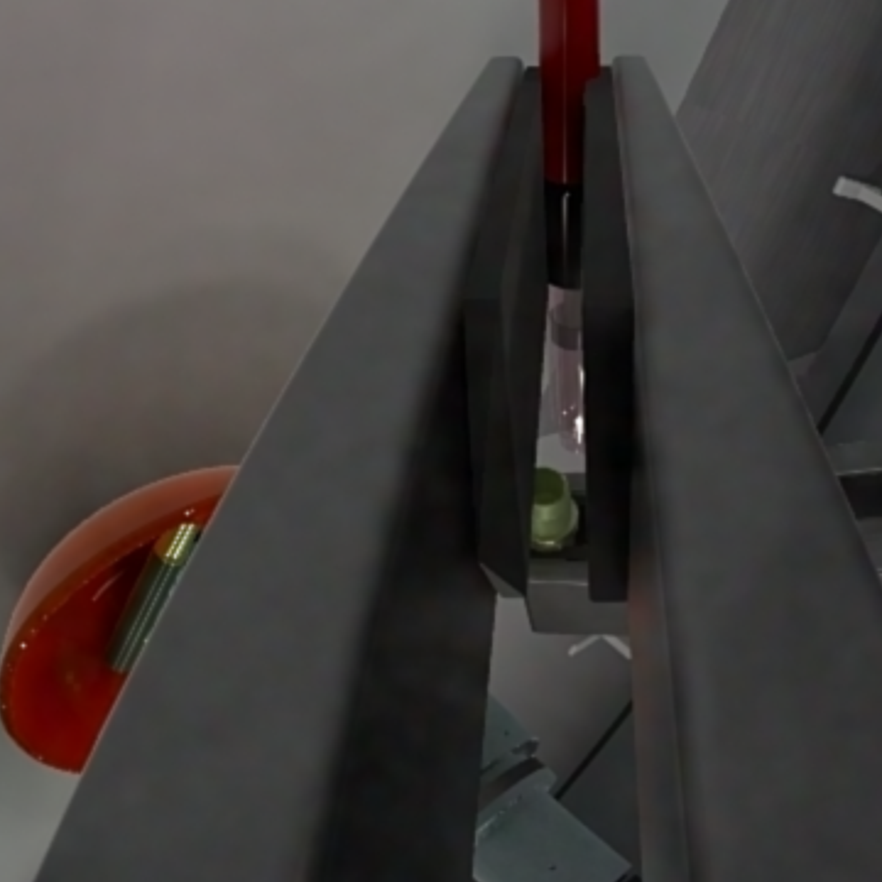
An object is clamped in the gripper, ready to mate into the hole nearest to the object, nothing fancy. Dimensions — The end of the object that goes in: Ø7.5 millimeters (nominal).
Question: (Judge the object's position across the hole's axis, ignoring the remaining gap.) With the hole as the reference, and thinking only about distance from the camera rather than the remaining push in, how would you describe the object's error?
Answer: Closer to the camera than the target
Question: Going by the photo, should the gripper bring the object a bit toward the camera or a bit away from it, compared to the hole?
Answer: A bit away from the camera, 1.9 mm.
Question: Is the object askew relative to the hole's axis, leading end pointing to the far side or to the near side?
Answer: near side
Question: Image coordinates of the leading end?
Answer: (578, 439)
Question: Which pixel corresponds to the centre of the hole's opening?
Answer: (542, 486)
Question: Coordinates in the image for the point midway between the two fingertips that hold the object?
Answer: (569, 175)
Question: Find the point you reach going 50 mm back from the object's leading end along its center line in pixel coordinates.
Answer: (570, 121)
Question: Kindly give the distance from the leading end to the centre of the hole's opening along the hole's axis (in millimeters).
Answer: 16.7 mm
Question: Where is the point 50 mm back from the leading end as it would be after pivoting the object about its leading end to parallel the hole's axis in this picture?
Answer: (571, 169)
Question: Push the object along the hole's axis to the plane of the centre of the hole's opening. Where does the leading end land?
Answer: (580, 493)
